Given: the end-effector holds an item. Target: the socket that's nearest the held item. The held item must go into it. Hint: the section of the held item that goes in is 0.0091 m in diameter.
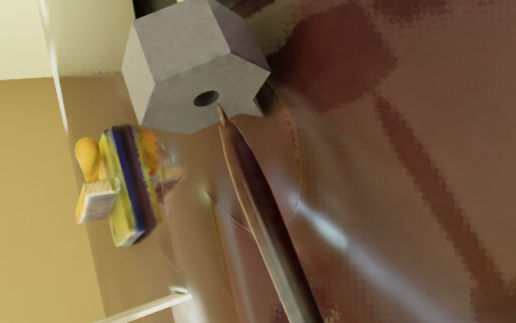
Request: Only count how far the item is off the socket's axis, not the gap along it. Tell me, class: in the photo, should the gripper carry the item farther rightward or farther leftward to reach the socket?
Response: It should carry it farther leftward.
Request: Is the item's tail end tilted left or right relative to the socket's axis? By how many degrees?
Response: 1° left
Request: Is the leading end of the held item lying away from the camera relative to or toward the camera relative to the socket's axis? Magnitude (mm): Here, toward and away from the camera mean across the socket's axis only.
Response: 7.9 mm toward
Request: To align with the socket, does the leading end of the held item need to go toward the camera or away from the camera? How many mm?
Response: 7.9 mm away
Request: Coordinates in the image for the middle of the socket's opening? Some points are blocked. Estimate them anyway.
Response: [206, 98]
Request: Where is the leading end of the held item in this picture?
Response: [218, 103]
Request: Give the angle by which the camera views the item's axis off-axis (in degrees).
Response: 62
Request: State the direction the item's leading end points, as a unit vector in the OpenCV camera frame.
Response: [-0.36, -0.84, 0.40]
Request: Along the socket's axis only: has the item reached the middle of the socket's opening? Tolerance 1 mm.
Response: No
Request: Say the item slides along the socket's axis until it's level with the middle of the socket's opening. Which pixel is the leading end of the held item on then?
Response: [210, 85]
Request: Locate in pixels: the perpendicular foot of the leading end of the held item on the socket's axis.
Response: [213, 116]
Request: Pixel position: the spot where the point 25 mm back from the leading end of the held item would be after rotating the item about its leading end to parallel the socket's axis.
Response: [244, 167]
